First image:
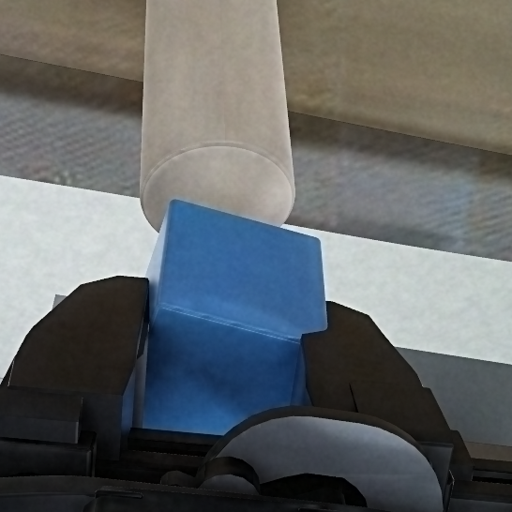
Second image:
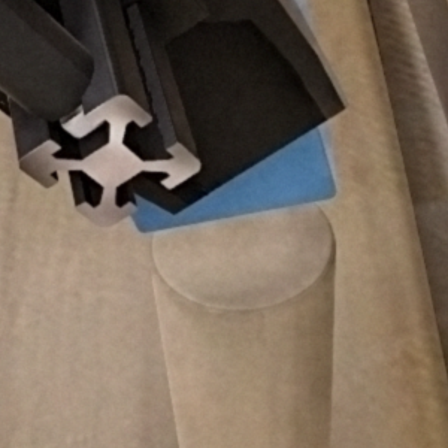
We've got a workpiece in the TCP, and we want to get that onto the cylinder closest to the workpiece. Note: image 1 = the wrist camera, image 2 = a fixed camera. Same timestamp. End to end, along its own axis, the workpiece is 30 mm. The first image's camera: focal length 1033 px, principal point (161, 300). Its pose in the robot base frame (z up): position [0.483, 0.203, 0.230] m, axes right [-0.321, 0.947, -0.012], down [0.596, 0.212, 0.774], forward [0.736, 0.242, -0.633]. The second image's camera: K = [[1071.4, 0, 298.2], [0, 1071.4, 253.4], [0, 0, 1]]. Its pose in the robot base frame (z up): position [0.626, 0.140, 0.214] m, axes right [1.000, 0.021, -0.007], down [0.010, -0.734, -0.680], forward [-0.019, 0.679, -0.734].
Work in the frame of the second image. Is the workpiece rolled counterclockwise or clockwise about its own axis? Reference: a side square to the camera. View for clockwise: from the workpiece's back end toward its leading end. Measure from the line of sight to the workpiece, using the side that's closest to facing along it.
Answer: Clockwise
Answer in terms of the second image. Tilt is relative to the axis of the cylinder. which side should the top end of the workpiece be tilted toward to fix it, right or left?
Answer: right
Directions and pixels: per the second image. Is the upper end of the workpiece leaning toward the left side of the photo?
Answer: Yes
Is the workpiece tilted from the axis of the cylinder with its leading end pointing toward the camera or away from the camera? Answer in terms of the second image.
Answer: Away
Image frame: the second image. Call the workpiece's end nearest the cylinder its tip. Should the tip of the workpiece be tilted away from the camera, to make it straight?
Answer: No
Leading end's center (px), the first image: (222, 280)
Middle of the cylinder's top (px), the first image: (217, 202)
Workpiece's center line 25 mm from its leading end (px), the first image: (218, 373)
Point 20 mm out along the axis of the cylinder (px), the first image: (219, 282)
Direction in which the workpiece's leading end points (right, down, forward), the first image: [0.08, -0.60, 0.79]
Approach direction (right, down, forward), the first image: [0.01, -0.77, 0.63]
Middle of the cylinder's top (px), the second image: (242, 240)
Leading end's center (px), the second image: (234, 144)
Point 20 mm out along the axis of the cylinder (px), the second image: (235, 144)
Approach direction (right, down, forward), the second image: [0.01, 0.68, 0.73]
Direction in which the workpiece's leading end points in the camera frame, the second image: [0.21, 0.56, 0.80]
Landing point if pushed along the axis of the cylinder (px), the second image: (240, 238)
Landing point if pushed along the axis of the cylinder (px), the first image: (219, 202)
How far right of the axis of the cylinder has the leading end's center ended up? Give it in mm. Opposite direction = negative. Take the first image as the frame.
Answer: 0.5
